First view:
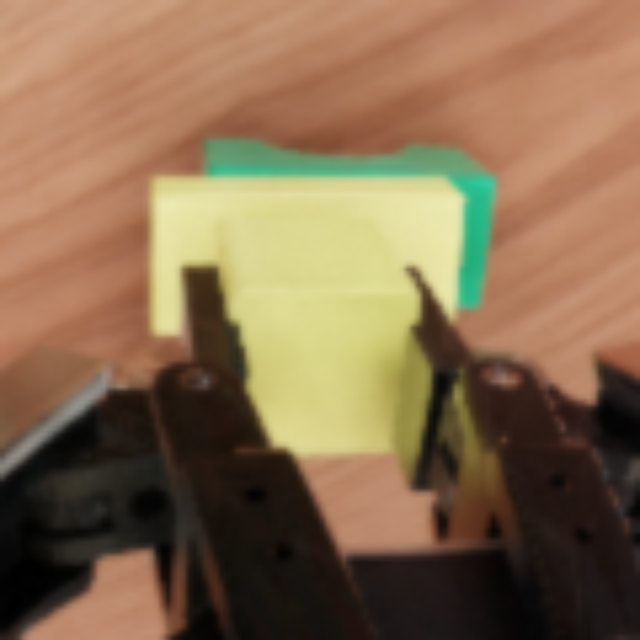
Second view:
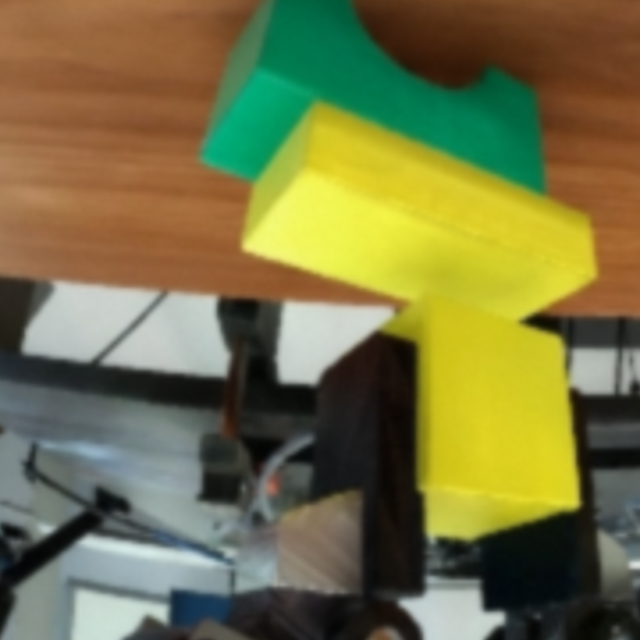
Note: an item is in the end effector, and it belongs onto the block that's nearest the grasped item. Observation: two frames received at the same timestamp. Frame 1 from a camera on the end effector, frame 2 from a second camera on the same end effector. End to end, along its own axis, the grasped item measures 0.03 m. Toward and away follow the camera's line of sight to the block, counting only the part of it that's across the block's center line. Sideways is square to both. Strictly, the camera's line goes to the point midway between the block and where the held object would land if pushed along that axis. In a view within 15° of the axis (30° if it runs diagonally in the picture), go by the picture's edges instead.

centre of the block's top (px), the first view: [309, 267]
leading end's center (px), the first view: [290, 293]
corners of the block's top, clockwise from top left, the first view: [151, 192], [467, 193], [454, 335], [151, 337]
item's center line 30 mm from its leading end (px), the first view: [317, 377]
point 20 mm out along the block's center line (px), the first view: [325, 304]
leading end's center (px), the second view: [448, 348]
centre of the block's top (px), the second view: [423, 267]
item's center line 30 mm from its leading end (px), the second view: [452, 518]
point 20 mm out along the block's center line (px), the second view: [421, 371]
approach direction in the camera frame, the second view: [0.00, -0.84, 0.55]
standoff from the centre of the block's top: 14 mm
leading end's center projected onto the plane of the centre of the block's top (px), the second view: [448, 275]
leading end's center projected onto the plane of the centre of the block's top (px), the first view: [281, 266]
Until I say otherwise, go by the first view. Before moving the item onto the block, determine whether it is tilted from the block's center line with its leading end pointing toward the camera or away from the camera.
toward
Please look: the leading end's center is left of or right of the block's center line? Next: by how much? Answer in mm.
left, 5 mm
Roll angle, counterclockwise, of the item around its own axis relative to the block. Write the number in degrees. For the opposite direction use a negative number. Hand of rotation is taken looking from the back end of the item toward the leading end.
-1
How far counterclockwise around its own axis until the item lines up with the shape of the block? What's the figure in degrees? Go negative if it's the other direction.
1
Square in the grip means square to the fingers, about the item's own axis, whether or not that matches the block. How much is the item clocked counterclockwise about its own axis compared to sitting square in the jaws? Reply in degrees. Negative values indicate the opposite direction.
0
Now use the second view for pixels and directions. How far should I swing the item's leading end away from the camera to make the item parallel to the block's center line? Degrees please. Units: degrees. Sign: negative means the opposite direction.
-5
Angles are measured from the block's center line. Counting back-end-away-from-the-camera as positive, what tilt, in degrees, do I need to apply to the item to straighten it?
5 degrees
